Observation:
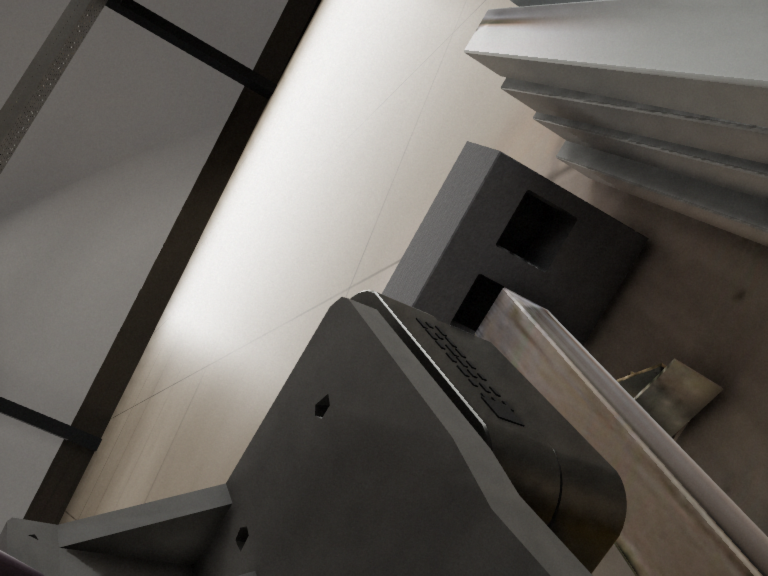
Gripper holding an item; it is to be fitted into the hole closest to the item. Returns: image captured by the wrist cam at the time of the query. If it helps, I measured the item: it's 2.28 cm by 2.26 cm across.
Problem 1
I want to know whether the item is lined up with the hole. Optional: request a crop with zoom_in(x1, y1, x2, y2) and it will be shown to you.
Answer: zoom_in(390, 230, 580, 420)
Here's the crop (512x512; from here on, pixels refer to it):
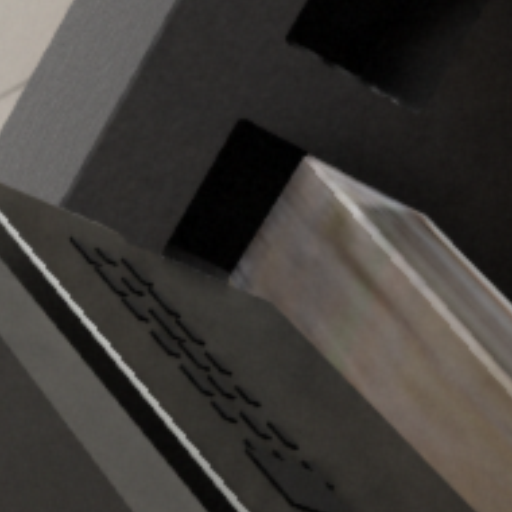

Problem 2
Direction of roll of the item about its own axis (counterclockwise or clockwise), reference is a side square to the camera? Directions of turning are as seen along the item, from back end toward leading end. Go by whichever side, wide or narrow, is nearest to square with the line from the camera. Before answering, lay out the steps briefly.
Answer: Across its leading end, its midline runs from x=288, y=314 to x=369, y=186
Square to the camera, that would run from x=268, y=298 to x=389, y=202
So it's rolled about 21° counterclockwise
So: Counterclockwise

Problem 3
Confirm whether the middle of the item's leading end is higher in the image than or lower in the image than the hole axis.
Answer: Lower

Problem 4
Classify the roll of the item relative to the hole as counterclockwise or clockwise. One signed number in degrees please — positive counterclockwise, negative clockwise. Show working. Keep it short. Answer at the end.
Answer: Across its leading end, its midline runs from x=288, y=314 to x=369, y=186
Matched to the hole, that would run from x=288, y=314 to x=369, y=186
So it's rolled about 0°
So: 0

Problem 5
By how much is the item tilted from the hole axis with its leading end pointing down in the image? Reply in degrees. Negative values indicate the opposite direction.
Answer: -3

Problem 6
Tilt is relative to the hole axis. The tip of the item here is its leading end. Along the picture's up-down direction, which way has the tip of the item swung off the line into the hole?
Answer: Upward

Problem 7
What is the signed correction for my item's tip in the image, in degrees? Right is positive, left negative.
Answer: -2°
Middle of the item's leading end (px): x=328, y=250
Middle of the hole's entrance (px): x=266, y=226
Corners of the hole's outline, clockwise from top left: x=240, y=116, x=377, y=189, x=292, y=332, x=155, y=263
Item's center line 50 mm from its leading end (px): x=443, y=392
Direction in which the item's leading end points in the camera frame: [-0.14, -0.32, 0.94]
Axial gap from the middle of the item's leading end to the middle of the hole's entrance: 7.5 mm
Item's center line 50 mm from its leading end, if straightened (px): x=460, y=368
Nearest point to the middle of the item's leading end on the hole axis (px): x=282, y=240
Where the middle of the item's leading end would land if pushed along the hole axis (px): x=311, y=235
